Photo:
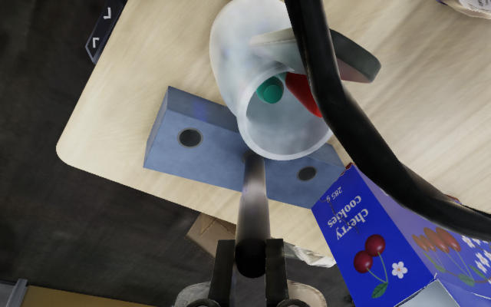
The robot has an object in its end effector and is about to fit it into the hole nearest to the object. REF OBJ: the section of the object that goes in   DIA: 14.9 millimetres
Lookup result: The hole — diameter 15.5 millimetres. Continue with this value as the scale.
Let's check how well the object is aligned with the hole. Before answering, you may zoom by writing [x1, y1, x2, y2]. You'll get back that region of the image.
[220, 120, 330, 230]
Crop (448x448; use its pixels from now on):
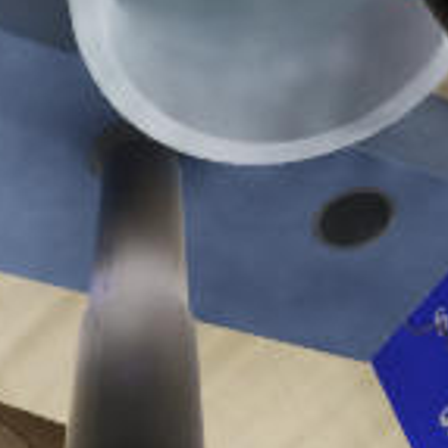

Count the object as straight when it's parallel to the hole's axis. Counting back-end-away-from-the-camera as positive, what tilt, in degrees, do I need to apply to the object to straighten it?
22 degrees

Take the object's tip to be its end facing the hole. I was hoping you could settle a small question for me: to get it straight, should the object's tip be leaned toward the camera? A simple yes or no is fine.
Yes

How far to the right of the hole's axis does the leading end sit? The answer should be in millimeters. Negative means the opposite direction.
0

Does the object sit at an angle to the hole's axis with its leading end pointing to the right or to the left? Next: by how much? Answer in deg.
6° right

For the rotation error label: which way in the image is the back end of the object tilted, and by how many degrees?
Left, 6°

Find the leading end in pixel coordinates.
(141, 172)

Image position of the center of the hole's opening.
(136, 153)

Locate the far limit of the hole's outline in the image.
(144, 181)

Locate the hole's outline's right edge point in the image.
(175, 143)

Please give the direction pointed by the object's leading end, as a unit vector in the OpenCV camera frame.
[0.04, -0.34, 0.94]

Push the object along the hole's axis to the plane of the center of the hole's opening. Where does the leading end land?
(136, 154)
